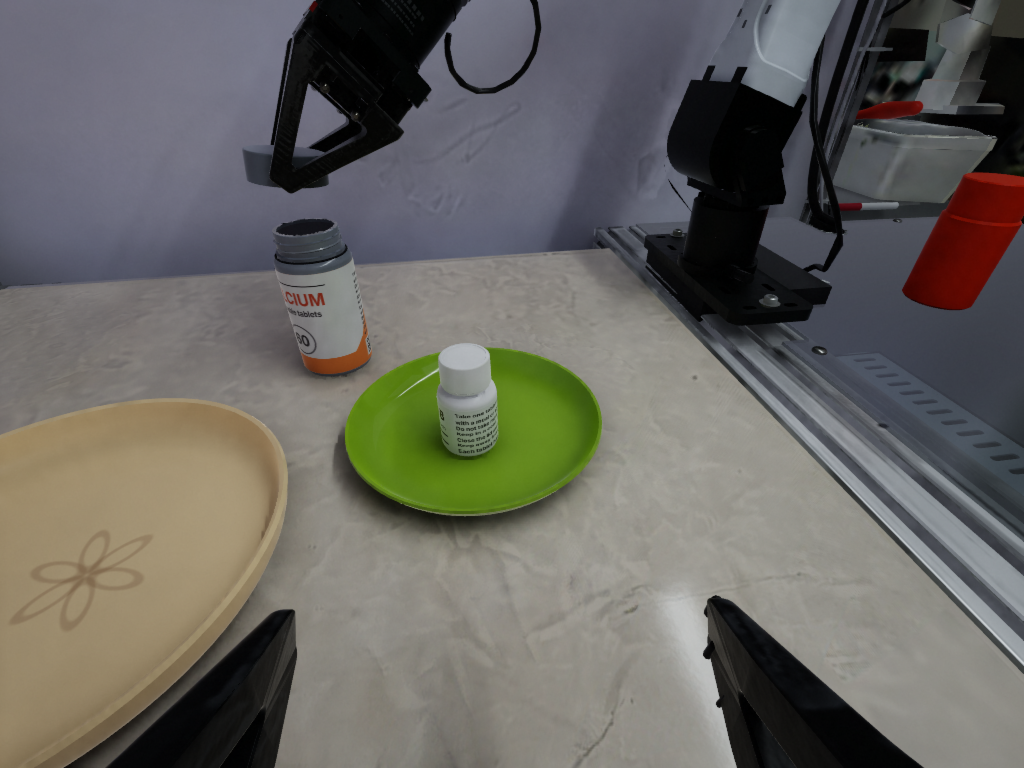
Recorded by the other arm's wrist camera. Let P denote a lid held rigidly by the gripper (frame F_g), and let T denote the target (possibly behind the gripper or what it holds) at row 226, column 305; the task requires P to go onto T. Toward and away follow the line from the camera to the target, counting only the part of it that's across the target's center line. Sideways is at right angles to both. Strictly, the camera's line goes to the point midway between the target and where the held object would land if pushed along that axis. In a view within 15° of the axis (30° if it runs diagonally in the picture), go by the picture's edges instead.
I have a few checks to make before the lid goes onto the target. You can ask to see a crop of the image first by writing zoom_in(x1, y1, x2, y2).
zoom_in(220, 130, 390, 300)
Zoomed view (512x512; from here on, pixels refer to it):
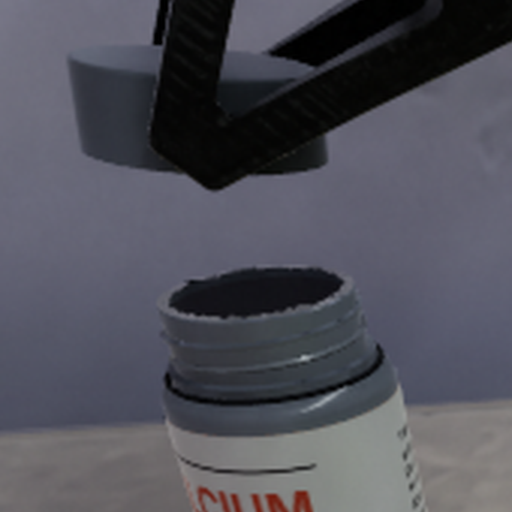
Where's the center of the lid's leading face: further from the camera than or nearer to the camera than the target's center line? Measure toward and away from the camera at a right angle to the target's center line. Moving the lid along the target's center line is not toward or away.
Further
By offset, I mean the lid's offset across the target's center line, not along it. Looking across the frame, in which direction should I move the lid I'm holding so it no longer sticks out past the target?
To the right.
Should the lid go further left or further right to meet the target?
right
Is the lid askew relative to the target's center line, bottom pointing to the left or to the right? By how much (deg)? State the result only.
Left, 8°
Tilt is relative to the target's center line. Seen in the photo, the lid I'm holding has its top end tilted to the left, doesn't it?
No
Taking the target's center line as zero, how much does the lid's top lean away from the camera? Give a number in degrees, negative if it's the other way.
1
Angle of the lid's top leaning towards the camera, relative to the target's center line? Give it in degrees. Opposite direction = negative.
-1
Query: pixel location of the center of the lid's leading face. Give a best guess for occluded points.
(207, 153)
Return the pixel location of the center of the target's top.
(256, 290)
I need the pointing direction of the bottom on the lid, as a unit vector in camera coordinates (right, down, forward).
[-0.11, 0.85, 0.52]
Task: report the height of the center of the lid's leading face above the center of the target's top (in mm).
25 mm
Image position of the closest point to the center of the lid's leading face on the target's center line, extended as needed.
(225, 170)
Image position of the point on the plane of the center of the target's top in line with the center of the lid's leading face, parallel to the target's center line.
(238, 269)
